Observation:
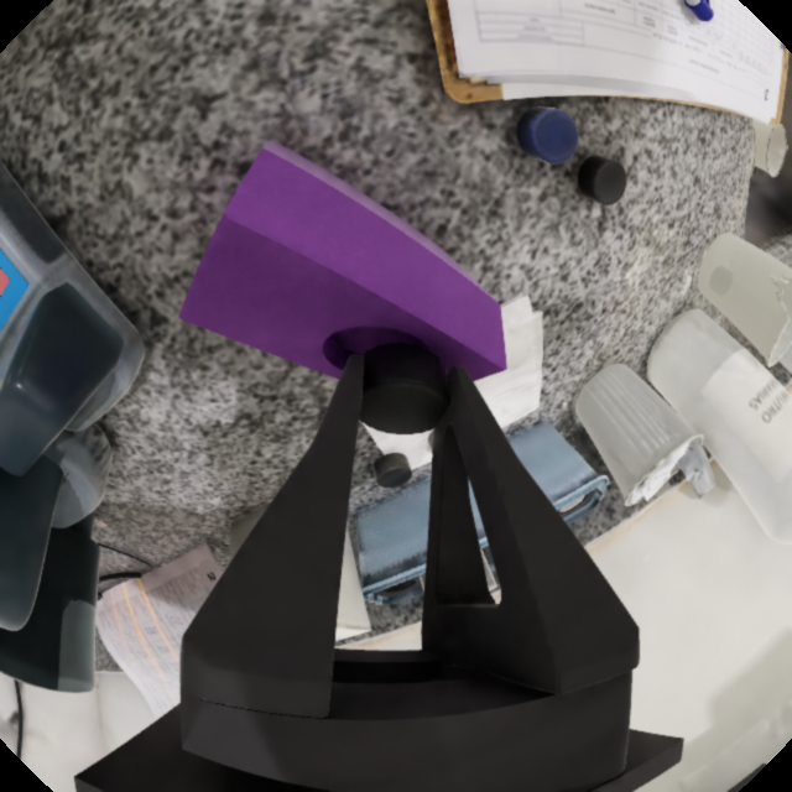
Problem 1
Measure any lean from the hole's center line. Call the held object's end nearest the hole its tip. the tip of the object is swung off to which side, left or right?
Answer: left
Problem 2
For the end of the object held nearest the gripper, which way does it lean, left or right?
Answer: right
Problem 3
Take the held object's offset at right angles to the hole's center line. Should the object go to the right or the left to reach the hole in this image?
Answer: The left
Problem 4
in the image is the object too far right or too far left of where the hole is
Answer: too far right
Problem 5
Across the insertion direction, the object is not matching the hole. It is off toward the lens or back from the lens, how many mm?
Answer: Back from the lens, 2.5 mm.
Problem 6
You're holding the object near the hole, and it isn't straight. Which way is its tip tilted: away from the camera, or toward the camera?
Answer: away
